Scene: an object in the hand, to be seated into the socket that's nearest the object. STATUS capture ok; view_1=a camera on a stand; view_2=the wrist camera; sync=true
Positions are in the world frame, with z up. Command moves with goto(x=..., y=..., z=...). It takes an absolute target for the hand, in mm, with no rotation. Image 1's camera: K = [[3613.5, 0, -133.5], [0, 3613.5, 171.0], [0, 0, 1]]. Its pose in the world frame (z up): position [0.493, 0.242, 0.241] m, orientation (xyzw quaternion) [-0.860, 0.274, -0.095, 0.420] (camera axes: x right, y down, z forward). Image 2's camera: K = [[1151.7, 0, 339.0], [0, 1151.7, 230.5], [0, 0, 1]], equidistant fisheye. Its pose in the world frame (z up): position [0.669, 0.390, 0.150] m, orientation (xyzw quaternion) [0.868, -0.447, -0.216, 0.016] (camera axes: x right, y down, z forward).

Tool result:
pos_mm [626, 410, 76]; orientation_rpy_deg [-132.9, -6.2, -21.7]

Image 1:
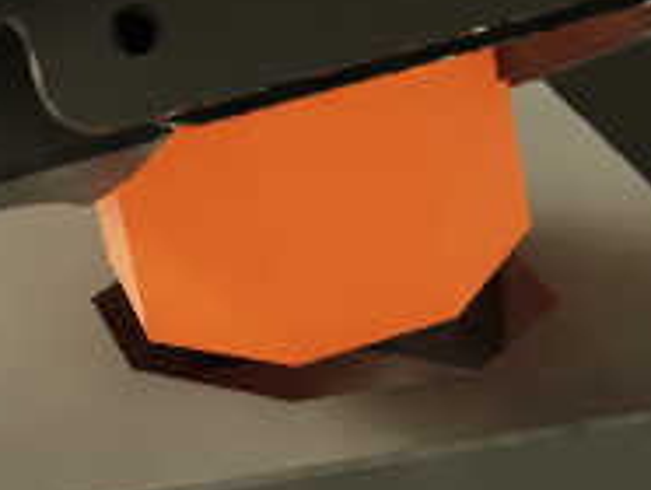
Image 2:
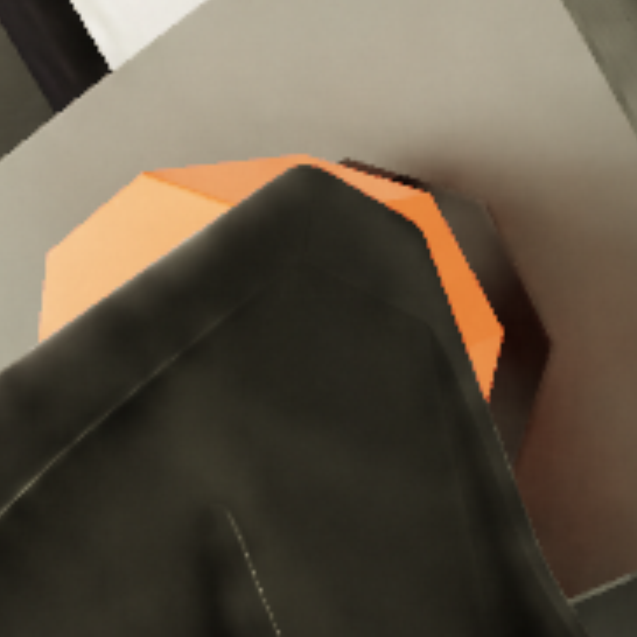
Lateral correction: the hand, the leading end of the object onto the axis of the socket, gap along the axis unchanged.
goto(x=625, y=409, z=76)
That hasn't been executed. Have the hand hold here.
goto(x=626, y=410, z=76)
